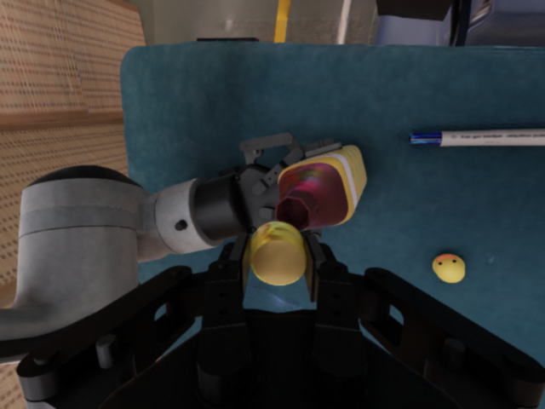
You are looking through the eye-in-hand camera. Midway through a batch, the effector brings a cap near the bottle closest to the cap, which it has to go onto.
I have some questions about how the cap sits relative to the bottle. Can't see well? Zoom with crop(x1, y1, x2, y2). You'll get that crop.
crop(220, 170, 350, 300)
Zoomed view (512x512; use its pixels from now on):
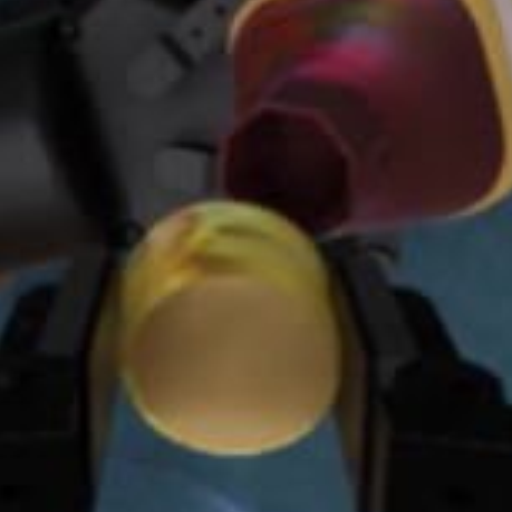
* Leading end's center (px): (225, 295)
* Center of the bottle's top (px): (284, 174)
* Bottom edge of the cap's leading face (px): (225, 388)
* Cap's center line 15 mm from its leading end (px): (227, 340)
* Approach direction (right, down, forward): [0.40, -0.27, 0.88]
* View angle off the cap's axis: 25°
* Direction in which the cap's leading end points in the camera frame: [0.00, -0.28, 0.96]
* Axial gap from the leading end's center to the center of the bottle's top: 24.5 mm
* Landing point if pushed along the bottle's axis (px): (277, 240)
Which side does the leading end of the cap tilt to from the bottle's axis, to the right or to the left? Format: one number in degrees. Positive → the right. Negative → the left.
-23
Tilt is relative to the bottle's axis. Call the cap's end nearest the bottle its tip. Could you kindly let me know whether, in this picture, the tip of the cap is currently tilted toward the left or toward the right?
The tip is tilted toward the left.
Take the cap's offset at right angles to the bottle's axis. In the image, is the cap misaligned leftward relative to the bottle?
Yes
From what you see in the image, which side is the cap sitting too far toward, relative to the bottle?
The left
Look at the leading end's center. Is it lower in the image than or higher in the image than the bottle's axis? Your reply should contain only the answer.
Lower
